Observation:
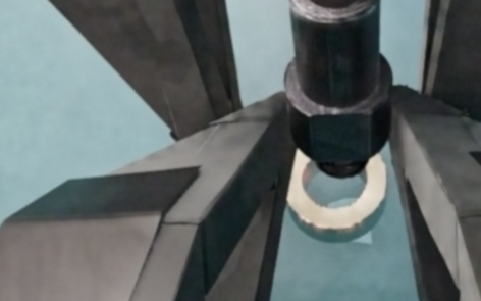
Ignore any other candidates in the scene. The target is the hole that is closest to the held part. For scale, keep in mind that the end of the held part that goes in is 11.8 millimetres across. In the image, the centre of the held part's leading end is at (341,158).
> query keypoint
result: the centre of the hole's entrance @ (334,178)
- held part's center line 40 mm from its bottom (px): (334,24)
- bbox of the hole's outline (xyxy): [302, 149, 367, 208]
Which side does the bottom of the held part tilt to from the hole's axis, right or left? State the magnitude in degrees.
left, 1 degree
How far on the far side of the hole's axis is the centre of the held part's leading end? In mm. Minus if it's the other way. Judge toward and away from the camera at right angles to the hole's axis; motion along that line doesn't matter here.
-5.5
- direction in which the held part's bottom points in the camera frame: [0.02, 0.58, 0.81]
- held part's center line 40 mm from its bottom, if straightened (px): (332,52)
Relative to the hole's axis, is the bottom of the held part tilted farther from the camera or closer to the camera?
closer
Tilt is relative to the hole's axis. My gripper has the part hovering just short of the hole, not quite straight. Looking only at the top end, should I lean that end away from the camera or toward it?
Toward the camera.
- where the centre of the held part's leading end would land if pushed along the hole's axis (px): (345,199)
